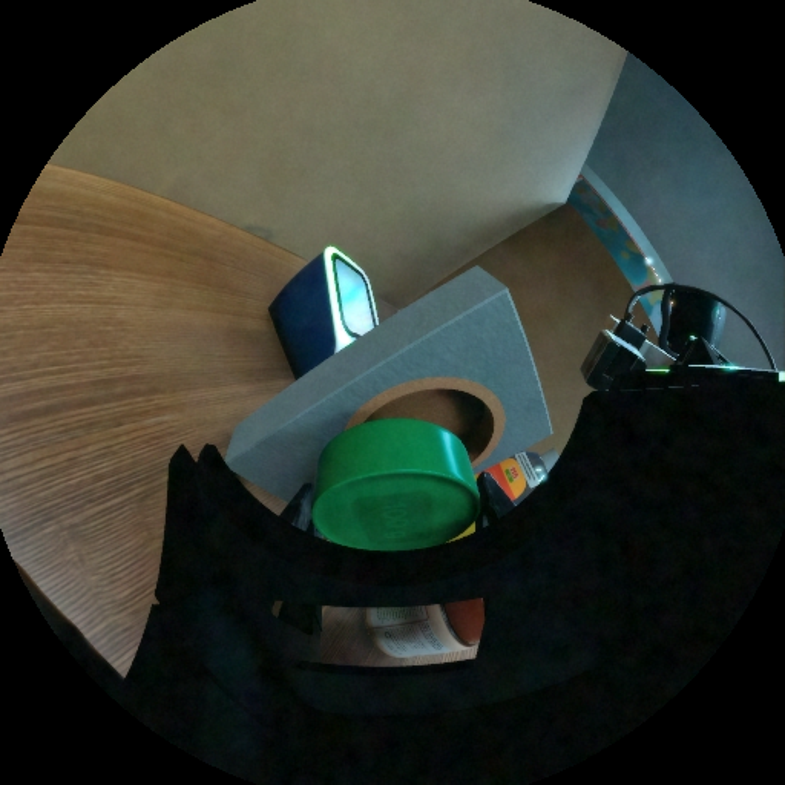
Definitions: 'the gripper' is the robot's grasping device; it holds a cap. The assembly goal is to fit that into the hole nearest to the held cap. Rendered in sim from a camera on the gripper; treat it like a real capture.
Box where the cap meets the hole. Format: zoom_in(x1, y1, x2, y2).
zoom_in(230, 360, 560, 690)
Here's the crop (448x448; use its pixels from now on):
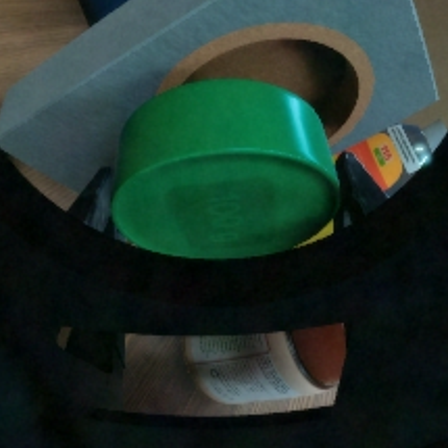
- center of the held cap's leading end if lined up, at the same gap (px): [275, 148]
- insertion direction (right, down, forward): [-0.12, -0.64, 0.76]
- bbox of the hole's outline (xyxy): [168, 38, 359, 167]
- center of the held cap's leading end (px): [222, 156]
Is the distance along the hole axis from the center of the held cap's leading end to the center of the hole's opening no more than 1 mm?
no
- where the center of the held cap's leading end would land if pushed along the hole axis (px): [216, 122]
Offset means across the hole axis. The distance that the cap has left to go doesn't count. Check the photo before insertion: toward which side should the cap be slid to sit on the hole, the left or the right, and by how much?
The right, 18 mm
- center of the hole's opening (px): [267, 114]
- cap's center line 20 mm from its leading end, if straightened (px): [230, 212]
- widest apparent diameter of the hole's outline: 194 px
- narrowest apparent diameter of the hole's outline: 122 px
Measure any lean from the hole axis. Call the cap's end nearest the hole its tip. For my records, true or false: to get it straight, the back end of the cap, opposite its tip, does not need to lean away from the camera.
False
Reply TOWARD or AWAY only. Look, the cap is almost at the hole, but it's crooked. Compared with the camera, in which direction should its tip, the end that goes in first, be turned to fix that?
TOWARD
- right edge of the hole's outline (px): [358, 93]
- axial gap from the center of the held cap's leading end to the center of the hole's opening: 15 mm
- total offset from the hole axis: 18 mm
